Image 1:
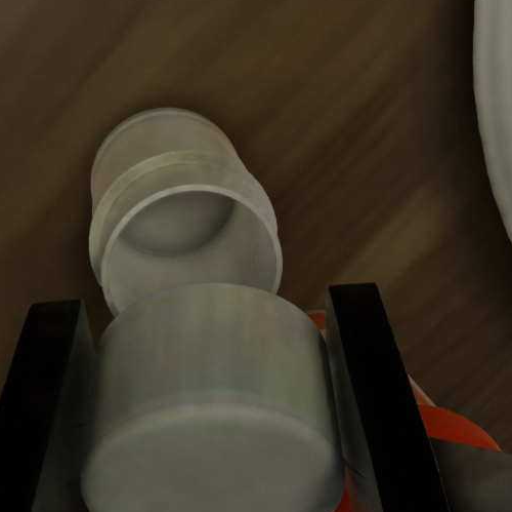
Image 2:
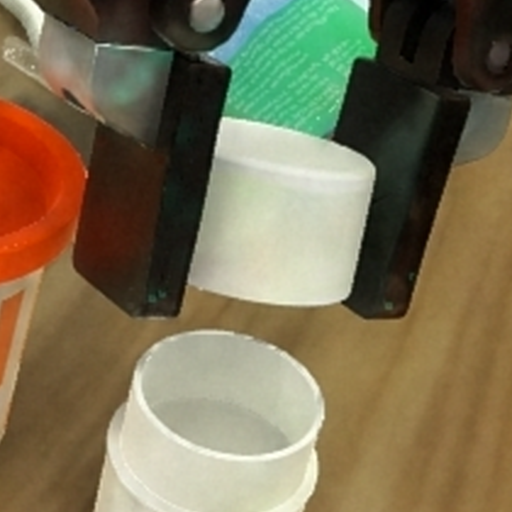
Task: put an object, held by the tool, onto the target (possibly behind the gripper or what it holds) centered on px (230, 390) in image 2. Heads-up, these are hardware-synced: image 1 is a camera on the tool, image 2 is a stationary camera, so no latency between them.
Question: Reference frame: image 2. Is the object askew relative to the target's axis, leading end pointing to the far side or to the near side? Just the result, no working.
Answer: near side
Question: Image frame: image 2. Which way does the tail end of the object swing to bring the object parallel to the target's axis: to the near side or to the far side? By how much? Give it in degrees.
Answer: 20 deg to the near side
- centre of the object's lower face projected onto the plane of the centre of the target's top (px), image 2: (218, 367)
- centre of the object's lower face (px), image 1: (211, 366)
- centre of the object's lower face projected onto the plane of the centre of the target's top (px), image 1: (193, 303)
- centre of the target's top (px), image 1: (194, 272)
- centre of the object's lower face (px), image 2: (243, 269)
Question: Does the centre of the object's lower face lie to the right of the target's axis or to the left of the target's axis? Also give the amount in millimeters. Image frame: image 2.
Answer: 3 mm left
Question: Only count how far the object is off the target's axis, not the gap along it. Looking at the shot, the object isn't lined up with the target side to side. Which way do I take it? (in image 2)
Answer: Right
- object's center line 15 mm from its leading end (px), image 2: (264, 173)
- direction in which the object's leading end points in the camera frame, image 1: [-0.01, -0.61, 0.79]
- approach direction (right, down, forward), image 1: [-0.16, -0.32, 0.93]
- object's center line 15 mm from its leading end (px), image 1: (213, 461)
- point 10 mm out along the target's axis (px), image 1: (203, 301)
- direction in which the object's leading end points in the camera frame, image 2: [-0.22, 0.96, 0.17]
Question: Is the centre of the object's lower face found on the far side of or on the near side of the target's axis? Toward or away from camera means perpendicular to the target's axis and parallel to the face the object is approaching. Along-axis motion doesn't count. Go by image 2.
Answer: far side
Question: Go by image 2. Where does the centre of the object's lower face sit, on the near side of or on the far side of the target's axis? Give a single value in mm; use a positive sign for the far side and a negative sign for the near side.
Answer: 5
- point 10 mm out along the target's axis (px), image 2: (243, 340)
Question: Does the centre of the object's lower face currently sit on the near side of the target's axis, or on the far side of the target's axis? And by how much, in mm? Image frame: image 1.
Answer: 5 mm to the far side
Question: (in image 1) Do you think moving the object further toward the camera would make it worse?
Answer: No
